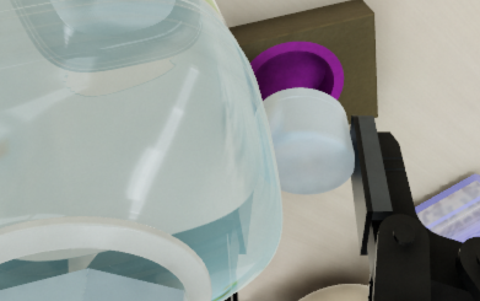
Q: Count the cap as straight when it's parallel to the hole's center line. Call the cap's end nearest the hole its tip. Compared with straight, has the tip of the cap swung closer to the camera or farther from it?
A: closer
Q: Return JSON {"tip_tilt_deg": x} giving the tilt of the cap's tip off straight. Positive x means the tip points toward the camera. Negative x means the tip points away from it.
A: {"tip_tilt_deg": 3}
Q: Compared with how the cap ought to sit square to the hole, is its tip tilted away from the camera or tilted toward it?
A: Toward it
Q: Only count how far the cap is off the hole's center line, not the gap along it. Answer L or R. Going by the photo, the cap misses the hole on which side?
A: L
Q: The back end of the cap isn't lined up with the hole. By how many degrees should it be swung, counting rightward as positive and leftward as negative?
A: +15°
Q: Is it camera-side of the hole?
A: Yes.
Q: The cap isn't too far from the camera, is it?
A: No, it isn't.
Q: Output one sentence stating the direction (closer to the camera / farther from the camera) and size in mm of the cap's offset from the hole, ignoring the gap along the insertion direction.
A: The cap is 6.5 mm closer to the camera.
